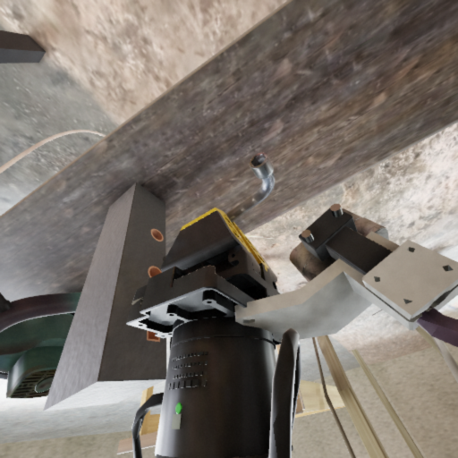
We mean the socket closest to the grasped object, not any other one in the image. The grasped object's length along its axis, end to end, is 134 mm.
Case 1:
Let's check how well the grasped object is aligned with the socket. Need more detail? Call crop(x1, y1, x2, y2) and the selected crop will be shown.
crop(100, 240, 200, 340)
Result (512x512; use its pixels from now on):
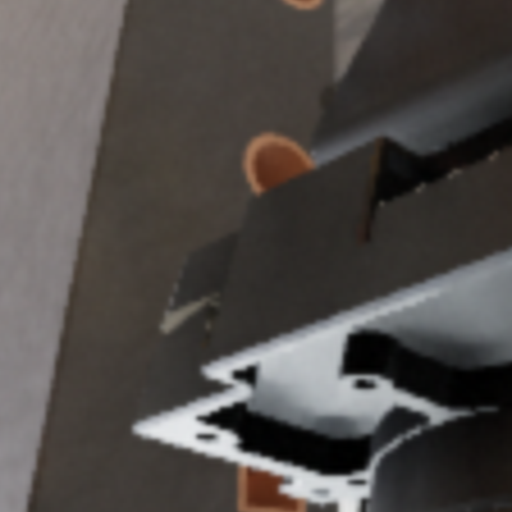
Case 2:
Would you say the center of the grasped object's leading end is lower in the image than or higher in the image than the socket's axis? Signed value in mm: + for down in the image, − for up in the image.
-3.2
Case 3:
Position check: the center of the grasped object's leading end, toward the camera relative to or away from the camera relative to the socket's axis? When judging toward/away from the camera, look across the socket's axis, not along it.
Toward
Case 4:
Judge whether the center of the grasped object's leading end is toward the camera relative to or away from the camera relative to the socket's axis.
Toward
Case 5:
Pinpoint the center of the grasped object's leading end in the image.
(345, 113)
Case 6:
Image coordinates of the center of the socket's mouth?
(284, 175)
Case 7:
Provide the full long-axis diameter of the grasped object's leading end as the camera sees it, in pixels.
70 px
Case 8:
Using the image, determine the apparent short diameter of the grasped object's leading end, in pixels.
42 px
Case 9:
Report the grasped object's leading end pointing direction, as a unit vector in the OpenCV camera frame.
[-0.78, 0.56, 0.26]
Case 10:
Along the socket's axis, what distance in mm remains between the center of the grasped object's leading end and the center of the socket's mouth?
24.5 mm
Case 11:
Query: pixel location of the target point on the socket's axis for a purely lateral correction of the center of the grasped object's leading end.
(367, 117)
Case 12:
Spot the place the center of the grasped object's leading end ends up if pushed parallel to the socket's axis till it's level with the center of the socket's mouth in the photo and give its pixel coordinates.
(260, 173)
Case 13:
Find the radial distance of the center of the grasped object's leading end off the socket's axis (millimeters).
6.2 mm
